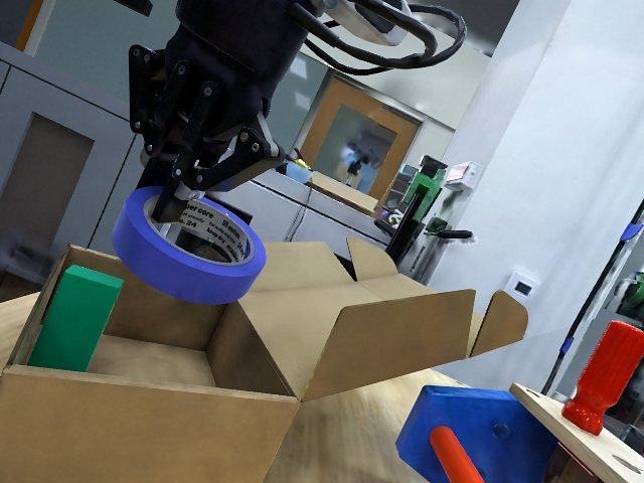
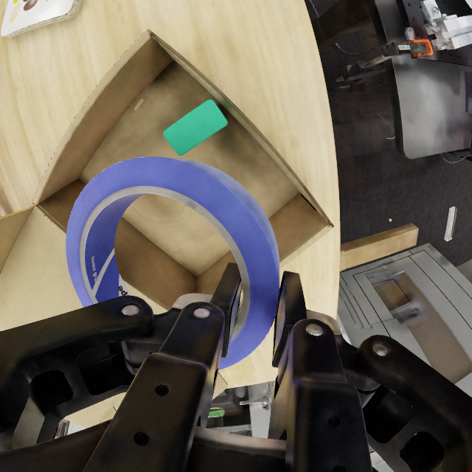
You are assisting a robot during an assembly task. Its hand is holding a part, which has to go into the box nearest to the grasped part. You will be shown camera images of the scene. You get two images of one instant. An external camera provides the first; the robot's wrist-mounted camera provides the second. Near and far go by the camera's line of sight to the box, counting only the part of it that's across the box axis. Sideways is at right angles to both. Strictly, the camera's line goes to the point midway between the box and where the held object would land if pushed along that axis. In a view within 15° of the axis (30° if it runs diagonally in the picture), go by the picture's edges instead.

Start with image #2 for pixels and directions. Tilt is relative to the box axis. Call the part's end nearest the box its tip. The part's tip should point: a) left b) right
a
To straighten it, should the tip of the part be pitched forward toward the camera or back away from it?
The tip should be pitched forward toward the camera.
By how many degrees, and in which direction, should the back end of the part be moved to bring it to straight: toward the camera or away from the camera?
7°, away from the camera
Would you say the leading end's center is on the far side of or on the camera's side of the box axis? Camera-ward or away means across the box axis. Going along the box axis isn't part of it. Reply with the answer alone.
Far side
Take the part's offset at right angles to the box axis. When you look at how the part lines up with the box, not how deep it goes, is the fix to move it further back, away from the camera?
No
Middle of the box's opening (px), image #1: (167, 312)
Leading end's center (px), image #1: (188, 254)
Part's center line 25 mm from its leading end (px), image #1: (202, 228)
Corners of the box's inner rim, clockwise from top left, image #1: (66, 247), (232, 292), (297, 396), (8, 363)
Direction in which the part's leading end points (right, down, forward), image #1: [-0.54, 0.77, 0.34]
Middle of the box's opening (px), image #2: (168, 210)
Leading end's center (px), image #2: (175, 263)
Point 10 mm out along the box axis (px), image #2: (165, 217)
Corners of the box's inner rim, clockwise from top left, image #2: (152, 33), (330, 222), (191, 325), (35, 206)
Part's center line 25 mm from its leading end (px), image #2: (152, 286)
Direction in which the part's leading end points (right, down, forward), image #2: [0.16, -0.27, 0.95]
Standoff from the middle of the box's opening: 41 mm
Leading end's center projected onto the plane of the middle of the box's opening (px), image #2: (184, 226)
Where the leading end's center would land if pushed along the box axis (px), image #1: (167, 304)
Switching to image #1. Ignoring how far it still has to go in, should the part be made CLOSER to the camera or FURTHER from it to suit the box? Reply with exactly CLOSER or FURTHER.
CLOSER
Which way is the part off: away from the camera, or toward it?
away
